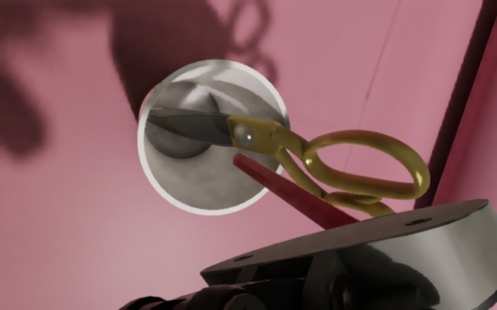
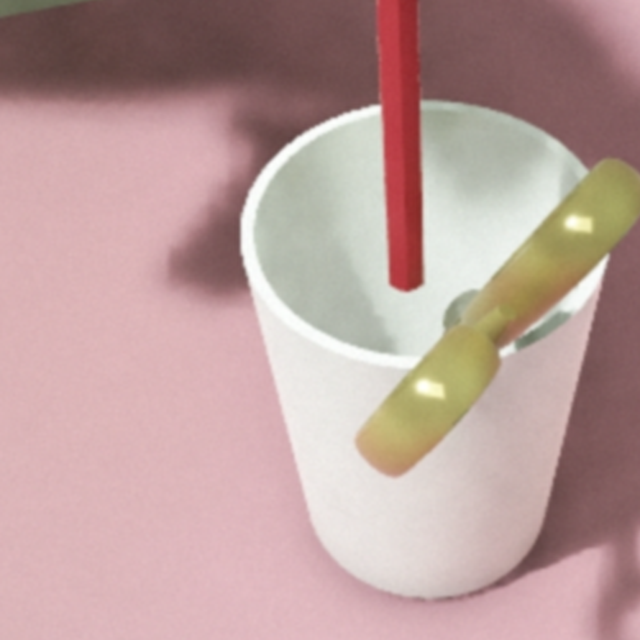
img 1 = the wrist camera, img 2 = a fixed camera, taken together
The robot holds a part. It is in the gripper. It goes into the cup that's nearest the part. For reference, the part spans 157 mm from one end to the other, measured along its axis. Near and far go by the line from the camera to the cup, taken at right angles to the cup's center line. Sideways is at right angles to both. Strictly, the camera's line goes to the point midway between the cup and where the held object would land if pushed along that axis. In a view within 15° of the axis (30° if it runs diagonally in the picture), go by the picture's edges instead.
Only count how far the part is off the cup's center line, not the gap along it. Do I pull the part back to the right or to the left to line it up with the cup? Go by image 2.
right
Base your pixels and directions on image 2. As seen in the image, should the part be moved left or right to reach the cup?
Right
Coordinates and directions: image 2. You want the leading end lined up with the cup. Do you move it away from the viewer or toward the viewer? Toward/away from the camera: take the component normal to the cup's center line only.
Away
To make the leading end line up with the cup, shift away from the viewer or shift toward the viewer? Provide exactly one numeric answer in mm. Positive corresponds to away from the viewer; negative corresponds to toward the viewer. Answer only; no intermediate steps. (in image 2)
16
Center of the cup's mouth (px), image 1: (218, 139)
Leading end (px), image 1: (239, 159)
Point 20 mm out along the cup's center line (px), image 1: (227, 145)
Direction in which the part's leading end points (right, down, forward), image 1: [-0.29, -0.16, 0.94]
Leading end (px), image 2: (406, 278)
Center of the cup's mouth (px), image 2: (422, 225)
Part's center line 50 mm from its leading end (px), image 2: (400, 105)
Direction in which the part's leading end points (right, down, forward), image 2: [0.10, 0.73, 0.68]
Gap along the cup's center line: 0 mm
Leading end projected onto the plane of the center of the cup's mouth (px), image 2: (406, 278)
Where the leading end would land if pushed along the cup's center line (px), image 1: (239, 159)
